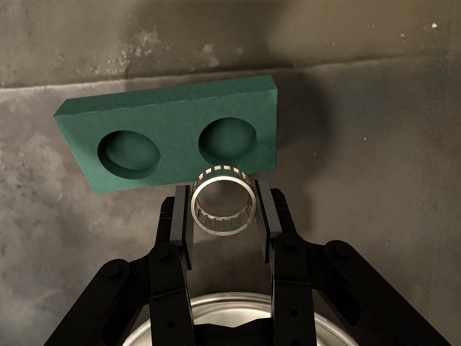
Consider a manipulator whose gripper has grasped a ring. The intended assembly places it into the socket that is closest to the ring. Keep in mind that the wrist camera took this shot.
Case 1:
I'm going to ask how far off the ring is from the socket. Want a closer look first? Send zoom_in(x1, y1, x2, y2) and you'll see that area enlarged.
zoom_in(130, 80, 280, 230)
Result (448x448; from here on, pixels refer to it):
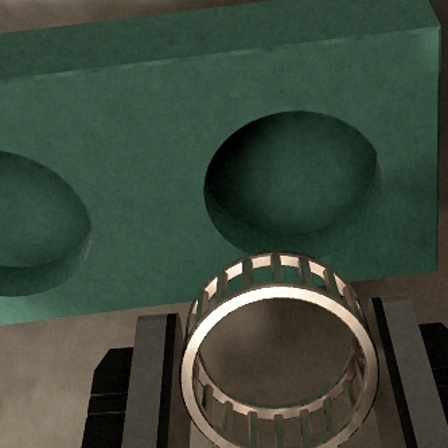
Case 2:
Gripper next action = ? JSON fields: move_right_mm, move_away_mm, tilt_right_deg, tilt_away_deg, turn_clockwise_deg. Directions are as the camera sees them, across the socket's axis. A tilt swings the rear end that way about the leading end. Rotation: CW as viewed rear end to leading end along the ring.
{"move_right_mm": 6.8, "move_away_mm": -6.9, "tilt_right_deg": 0, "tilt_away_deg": 19, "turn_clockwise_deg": 0}
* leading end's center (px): [276, 335]
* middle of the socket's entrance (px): [294, 191]
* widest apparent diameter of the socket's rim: 181 px
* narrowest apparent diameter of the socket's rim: 150 px
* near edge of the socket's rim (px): [286, 111]
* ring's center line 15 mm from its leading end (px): [279, 371]
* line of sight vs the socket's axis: 34 deg
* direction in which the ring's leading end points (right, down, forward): [-0.06, -0.34, 0.94]
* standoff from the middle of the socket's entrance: 36 mm
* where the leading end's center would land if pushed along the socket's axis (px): [266, 221]
